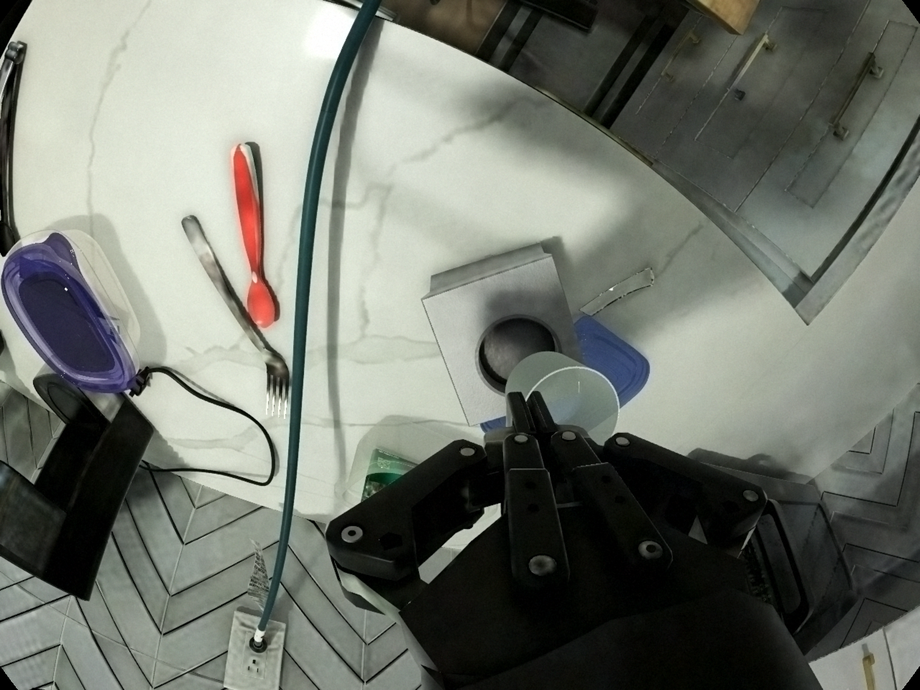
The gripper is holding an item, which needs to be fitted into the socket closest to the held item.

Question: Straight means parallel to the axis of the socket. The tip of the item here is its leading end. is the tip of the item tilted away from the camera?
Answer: yes
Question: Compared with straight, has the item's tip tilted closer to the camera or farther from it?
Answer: Farther from the camera.
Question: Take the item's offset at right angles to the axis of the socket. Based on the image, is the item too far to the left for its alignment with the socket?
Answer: No
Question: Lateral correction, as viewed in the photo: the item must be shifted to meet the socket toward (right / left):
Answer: Left
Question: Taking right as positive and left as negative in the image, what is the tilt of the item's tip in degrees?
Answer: -9°
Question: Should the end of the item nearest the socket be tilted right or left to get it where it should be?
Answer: right
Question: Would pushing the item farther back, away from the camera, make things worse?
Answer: Yes
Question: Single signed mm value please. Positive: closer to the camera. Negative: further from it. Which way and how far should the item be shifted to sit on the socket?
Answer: 18.2
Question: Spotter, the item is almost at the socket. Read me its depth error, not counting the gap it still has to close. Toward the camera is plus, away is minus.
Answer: -18.2 mm
